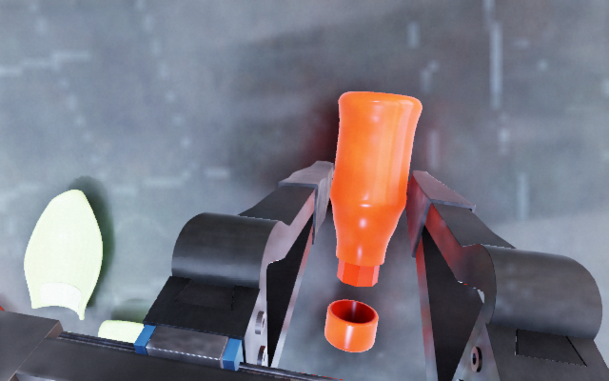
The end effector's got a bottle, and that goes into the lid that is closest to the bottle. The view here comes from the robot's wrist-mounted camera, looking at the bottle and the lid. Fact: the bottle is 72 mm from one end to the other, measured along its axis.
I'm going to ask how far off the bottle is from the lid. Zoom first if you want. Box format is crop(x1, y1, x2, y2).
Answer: crop(180, 120, 430, 370)
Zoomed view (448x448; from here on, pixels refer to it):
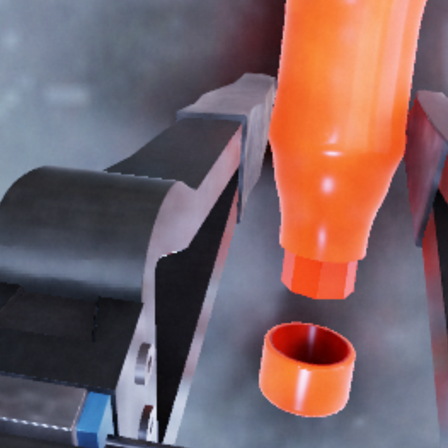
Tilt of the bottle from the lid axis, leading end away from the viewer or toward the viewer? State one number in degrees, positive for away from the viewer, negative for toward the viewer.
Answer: -2
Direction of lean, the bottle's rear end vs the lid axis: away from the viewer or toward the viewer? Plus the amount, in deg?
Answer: away, 2°
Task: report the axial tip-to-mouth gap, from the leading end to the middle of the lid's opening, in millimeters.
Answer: 12.9 mm
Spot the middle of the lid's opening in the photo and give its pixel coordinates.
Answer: (310, 343)
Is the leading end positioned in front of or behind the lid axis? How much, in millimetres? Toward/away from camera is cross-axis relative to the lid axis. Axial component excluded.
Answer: behind, 2.1 mm
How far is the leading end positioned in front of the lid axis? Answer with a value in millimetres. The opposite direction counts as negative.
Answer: -2.1
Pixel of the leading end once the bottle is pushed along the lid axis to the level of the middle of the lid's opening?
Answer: (308, 338)
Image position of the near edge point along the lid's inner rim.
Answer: (307, 363)
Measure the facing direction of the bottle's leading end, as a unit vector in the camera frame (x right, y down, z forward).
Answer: [-0.10, 0.98, 0.17]
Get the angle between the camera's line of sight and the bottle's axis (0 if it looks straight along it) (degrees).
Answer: 69°
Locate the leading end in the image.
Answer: (317, 285)
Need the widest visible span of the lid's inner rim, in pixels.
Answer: 78 px
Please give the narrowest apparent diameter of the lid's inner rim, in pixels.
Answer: 37 px
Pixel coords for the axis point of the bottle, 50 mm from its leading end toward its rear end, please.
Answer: (346, 61)
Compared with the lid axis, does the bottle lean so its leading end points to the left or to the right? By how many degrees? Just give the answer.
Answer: right, 1°
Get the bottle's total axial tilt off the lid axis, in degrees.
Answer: 2°
